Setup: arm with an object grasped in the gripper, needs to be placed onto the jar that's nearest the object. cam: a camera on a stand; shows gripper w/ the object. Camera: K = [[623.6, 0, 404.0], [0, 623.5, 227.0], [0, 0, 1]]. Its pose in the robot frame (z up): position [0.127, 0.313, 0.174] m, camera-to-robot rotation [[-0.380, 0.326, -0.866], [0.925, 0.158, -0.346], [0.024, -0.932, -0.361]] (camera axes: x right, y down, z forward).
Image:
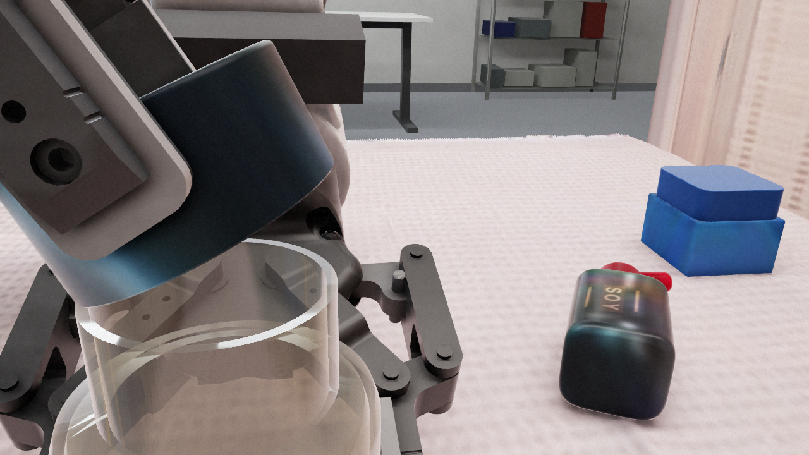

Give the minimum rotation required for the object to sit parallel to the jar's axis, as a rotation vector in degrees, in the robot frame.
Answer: [-24, -10, 0]
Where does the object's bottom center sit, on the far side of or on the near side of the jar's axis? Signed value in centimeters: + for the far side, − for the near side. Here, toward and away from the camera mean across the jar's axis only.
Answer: -0.05
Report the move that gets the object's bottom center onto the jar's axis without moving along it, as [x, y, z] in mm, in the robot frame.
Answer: [0.0, -0.8, 0.0]
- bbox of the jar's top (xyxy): [74, 237, 338, 352]
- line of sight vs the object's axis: 80°
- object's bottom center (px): (210, 223)
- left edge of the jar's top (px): (74, 300)
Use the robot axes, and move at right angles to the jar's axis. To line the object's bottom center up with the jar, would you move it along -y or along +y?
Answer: -y
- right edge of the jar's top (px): (336, 270)
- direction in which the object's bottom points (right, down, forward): [0.42, 0.85, 0.33]
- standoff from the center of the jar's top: 1.46 cm
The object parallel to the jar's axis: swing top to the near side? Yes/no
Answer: yes
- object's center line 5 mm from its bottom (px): (197, 203)
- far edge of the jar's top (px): (208, 238)
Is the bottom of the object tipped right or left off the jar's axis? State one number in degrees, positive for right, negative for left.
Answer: +25
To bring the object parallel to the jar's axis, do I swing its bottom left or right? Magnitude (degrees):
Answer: 25° left
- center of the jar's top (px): (213, 284)
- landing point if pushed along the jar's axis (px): (216, 285)
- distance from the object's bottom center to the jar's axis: 0.08 cm
